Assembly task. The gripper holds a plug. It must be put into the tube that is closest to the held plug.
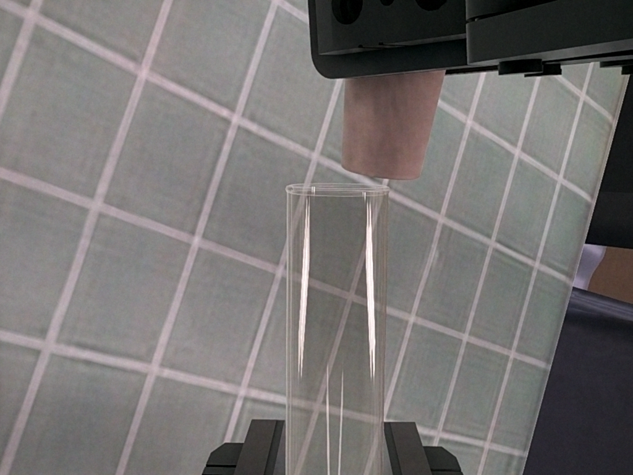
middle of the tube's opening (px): (337, 186)
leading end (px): (380, 172)
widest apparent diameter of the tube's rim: 90 px
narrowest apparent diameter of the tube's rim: 5 px
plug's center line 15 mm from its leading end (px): (391, 94)
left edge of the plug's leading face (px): (340, 167)
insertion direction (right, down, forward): [-0.01, 0.99, 0.12]
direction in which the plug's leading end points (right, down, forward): [-0.12, 0.96, 0.24]
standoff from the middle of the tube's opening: 0.24 cm
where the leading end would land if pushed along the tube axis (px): (379, 185)

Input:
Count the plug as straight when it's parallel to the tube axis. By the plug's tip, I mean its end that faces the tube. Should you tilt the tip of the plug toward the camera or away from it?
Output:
toward

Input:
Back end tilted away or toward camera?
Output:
toward

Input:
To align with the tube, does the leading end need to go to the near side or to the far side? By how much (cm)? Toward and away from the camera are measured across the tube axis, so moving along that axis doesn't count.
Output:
Hard to tell from this view: somewhere between 0.80 cm to the near side and 0.60 cm to the far side. A closer look or another angle would help.

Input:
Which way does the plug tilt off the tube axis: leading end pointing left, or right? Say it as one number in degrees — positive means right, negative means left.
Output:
-7

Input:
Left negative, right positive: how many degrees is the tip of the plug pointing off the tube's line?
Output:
-7°
